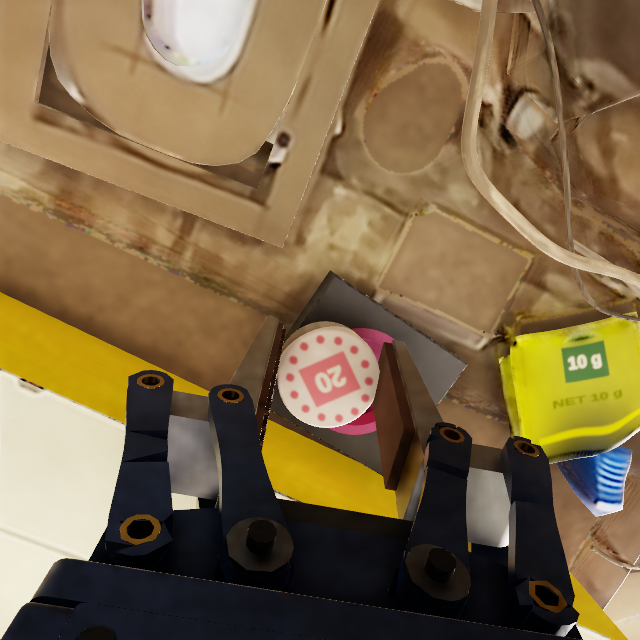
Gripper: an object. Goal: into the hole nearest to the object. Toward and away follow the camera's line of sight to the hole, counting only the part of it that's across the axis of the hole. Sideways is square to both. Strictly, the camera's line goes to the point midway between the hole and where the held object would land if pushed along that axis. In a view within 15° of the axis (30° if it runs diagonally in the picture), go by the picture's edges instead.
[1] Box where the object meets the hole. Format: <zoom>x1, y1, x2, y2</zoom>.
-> <zoom>170, 180, 480, 490</zoom>
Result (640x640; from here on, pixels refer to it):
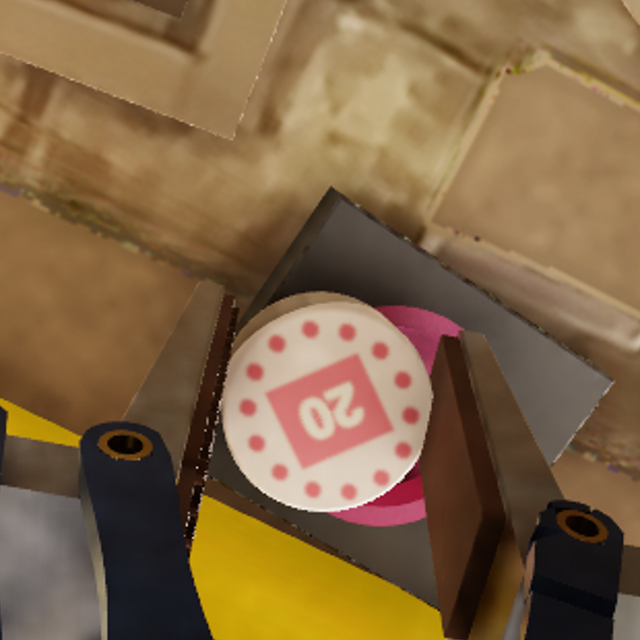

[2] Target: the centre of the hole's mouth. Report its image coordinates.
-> (389, 418)

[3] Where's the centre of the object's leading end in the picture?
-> (318, 387)

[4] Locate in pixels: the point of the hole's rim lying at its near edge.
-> (349, 336)

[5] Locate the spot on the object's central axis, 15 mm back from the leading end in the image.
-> (329, 410)

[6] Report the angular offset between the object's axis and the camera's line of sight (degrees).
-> 16 degrees

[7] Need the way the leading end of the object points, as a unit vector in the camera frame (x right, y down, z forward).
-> [-0.11, -0.16, 0.98]

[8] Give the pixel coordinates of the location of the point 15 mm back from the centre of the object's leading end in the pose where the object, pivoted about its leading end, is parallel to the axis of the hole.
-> (329, 415)

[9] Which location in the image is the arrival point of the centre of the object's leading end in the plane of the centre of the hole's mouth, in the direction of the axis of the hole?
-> (312, 372)

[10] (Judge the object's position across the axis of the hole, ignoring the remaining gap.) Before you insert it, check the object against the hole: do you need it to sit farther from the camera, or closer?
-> Farther

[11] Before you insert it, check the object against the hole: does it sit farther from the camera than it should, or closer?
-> Closer

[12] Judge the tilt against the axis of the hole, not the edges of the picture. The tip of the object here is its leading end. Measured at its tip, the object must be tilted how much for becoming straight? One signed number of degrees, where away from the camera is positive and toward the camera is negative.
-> -3°
